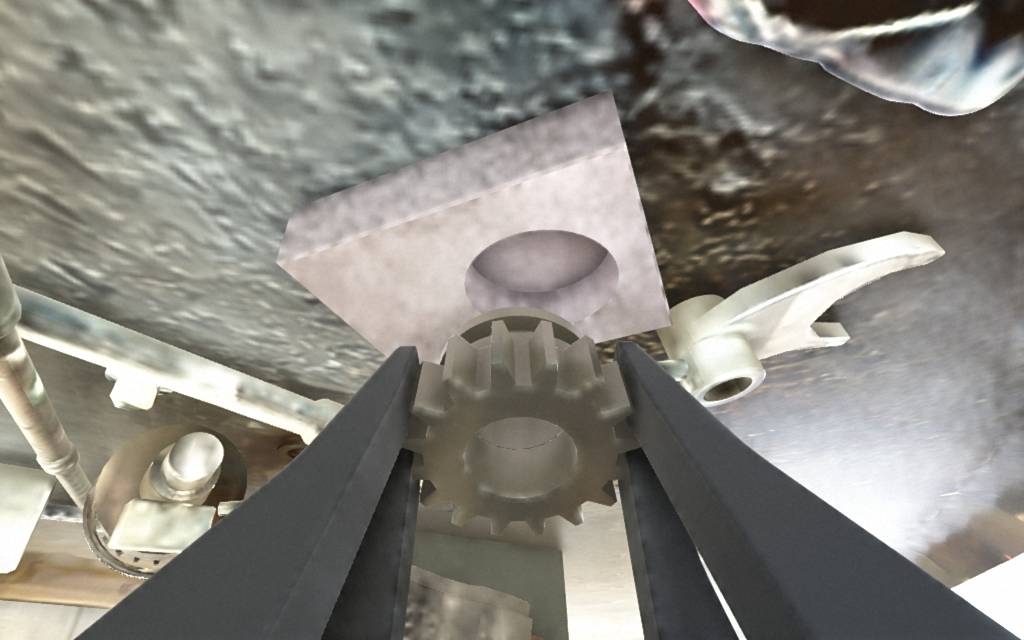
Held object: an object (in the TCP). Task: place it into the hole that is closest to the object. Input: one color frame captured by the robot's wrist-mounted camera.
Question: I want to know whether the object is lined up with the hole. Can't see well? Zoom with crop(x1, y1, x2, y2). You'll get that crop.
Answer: crop(290, 150, 670, 530)
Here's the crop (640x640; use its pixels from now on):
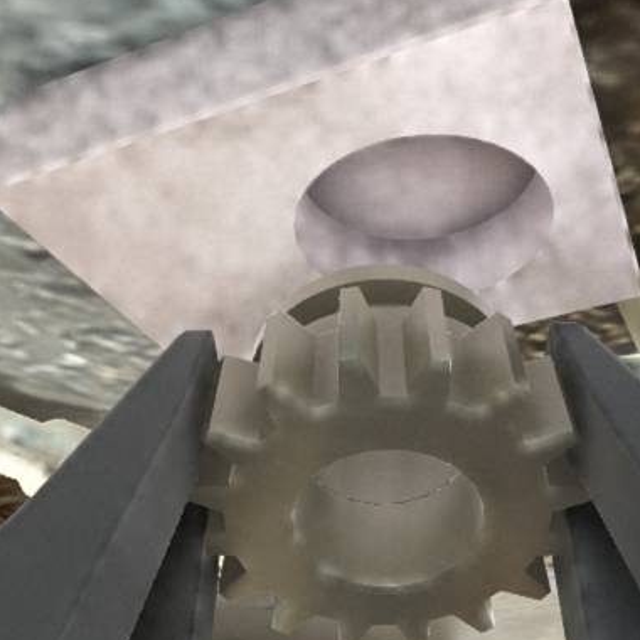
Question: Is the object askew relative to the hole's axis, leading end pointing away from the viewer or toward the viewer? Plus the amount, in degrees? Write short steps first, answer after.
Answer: If it were straight, the object would be seen about 60° from end-on
It's seen about 38° from end-on
Its rear end leans 60 - 38 = 22° toward the viewer, so its leading end points away from the viewer
=> away, 22°
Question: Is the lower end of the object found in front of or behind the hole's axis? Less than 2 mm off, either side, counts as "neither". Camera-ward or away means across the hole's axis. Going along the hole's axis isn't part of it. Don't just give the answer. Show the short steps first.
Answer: Leading end at x=382, y=376, hole at x=423, y=227
Gap along the axis ≈ 16.3 mm
Pushed straight in, it lands at x=377, y=262
Its miss has a component of 32.1 px away from the viewer
Scale that way ≈ 5.06 px/mm
Offset = 32.1 / 5.06 = 6.3 mm
=> behind
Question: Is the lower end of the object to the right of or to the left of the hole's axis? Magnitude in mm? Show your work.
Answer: Leading end at x=382, y=376, hole at x=423, y=227
Gap along the axis ≈ 16.3 mm
Pushed straight in, it lands at x=377, y=262
Its miss has a component of 48.0 px to the left
Scale that way ≈ 8.17 px/mm
Offset = 48.0 / 8.17 = 5.9 mm
=> left, 5.9 mm
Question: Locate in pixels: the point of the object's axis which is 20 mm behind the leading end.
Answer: x=387, y=506
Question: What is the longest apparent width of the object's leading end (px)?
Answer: 262 px
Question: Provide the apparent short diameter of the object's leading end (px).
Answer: 207 px
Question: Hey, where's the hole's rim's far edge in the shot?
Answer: x=425, y=301
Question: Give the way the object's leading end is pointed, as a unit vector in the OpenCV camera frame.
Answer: [-0.02, -0.54, 0.84]
